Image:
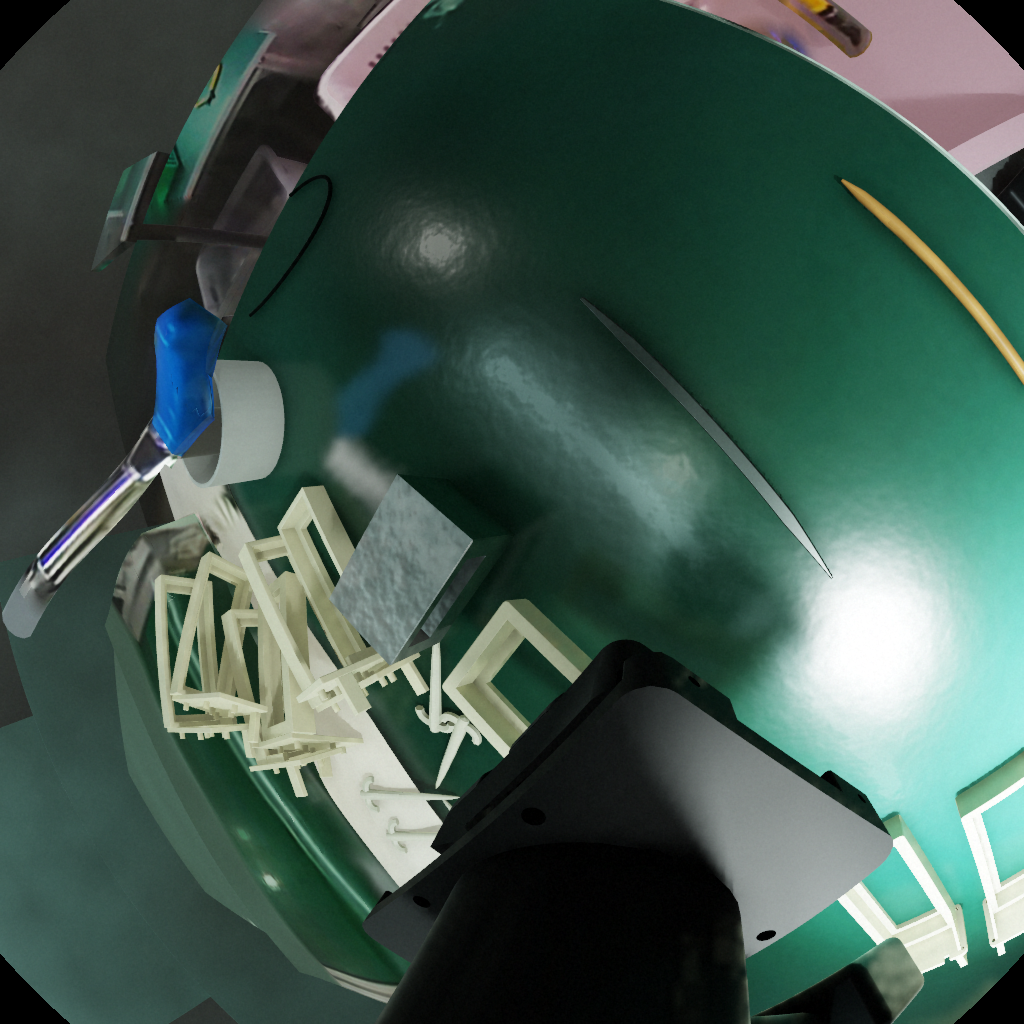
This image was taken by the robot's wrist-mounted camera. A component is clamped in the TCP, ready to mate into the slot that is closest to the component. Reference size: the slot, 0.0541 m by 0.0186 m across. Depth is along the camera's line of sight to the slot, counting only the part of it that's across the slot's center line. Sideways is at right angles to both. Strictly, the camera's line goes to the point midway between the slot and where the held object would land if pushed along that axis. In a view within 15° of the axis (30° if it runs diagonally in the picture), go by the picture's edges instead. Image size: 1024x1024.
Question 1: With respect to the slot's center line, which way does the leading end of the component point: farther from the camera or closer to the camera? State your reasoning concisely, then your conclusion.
If it were straight, the component would be seen about 80° from end-on
It's seen about 70° from end-on
Its rear end leans 80 - 70 = 10° closer to the camera, so its leading end points farther from the camera
Answer: farther
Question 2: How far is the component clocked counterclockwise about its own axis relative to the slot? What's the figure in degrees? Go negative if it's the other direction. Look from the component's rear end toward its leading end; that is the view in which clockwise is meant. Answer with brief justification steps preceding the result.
Across its leading end, its midline runs from [451, 683] to [515, 597]
Matched to the slot, that would run from [452, 682] to [514, 598]
So it's rolled about 1° clockwise
Answer: -1
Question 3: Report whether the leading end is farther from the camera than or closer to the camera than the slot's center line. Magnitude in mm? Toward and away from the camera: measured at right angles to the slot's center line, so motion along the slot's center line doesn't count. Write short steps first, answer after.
Leading end at [482, 643], slot at [446, 602]
Gap along the axis ≈ 26.7 mm
Pushed straight in, it lands at [437, 602]
Its miss has a component of 6.2 px closer to the camera
Scale that way ≈ 0.65 px/mm
Offset = 6.2 / 0.65 = 9.5 mm
Answer: closer, 9.5 mm
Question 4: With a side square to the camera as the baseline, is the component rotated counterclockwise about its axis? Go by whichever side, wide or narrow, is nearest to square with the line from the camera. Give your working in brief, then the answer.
Across its leading end, its midline runs from [451, 683] to [515, 597]
Square to the camera, that would run from [437, 683] to [526, 602]
So it's rolled about 30° counterclockwise
Answer: yes
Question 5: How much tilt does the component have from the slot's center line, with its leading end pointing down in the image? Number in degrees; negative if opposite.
-4
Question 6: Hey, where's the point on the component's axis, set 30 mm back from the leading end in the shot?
[530, 693]
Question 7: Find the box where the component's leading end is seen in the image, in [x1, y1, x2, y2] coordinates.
[440, 597, 525, 686]
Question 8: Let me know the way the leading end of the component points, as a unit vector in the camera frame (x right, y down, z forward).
[-0.67, -0.58, 0.47]
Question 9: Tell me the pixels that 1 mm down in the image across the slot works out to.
2.2
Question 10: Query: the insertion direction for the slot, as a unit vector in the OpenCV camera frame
[-0.74, -0.60, 0.31]
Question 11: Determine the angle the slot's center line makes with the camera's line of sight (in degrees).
73°
